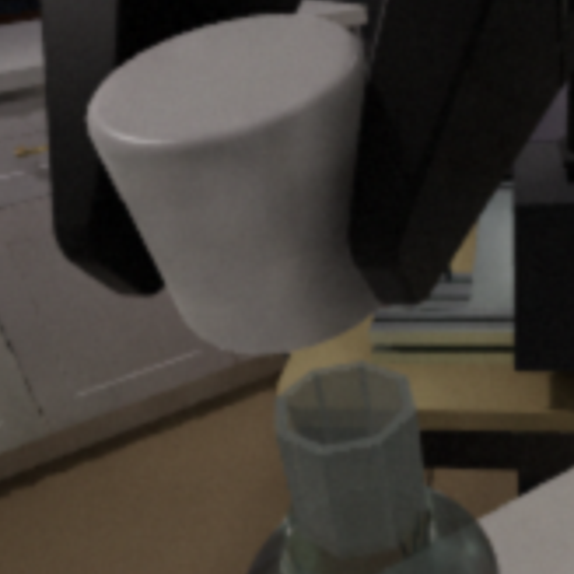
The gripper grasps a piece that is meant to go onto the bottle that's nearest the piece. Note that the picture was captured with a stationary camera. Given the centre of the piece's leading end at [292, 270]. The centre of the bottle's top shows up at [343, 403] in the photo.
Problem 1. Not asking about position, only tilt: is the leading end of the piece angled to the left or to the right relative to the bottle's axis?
right
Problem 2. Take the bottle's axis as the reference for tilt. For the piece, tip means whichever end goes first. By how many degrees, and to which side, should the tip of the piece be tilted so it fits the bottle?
6° to the left
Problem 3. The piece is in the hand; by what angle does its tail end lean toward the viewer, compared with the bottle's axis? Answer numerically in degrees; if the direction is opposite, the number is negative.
13
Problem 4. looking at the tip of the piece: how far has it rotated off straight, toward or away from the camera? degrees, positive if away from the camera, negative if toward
+13°
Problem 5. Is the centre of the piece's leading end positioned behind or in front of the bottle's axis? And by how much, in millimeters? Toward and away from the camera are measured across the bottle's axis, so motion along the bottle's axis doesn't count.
in front, 4 mm
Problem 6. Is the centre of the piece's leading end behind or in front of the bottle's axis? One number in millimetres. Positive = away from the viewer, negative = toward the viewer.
-4
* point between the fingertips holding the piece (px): [262, 287]
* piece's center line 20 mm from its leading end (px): [227, 83]
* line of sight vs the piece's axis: 52°
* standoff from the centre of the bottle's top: 21 mm
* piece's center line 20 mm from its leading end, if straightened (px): [250, 62]
